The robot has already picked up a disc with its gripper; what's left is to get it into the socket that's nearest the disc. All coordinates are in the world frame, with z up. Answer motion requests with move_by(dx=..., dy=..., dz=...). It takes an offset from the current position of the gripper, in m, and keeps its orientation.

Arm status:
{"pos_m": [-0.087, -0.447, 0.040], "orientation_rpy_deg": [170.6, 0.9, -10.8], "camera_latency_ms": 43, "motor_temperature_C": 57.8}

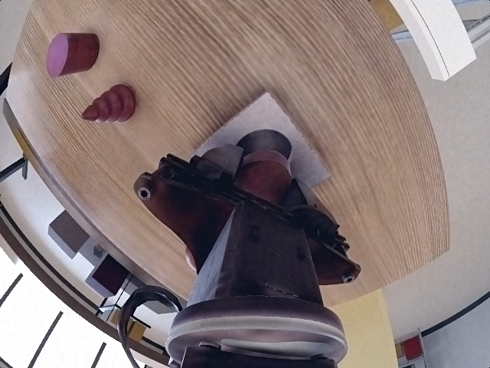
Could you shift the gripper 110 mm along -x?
move_by(dx=-0.110, dy=0.000, dz=0.000)
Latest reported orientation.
[170.6, 0.9, -10.8]
